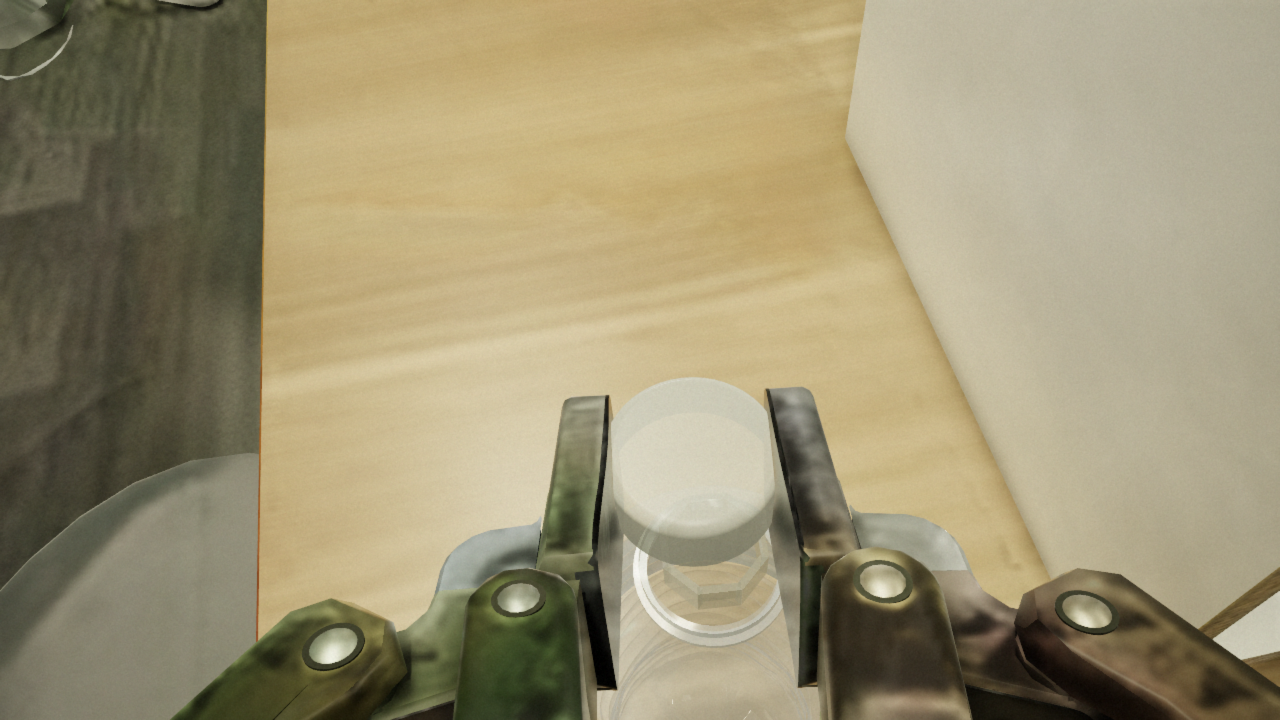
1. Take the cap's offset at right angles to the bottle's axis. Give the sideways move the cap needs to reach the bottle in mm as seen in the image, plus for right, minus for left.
+3.0 mm
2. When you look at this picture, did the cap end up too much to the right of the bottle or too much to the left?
left
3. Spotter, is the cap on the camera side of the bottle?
Yes
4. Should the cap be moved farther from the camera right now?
Yes
